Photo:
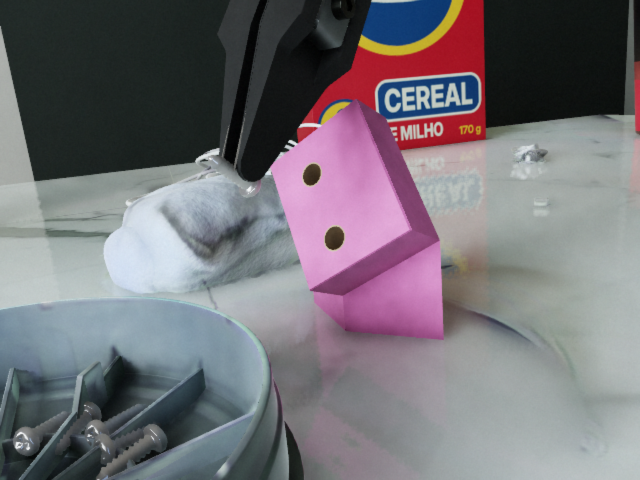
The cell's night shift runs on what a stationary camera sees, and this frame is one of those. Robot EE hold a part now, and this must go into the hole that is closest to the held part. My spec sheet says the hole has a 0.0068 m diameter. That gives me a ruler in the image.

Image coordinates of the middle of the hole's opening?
[334, 238]

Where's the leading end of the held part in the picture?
[253, 188]

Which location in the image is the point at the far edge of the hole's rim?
[325, 235]

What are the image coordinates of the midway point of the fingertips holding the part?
[231, 184]

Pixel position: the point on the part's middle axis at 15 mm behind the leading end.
[209, 157]

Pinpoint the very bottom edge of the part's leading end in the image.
[248, 199]

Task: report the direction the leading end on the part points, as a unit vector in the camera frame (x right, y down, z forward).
[0.55, 0.37, 0.75]

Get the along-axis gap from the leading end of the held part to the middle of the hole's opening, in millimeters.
34.5 mm

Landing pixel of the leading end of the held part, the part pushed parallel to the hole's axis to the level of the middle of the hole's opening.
[338, 216]

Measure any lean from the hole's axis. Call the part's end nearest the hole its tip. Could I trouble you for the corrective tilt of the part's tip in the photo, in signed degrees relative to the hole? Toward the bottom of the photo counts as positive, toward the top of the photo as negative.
-12.4°
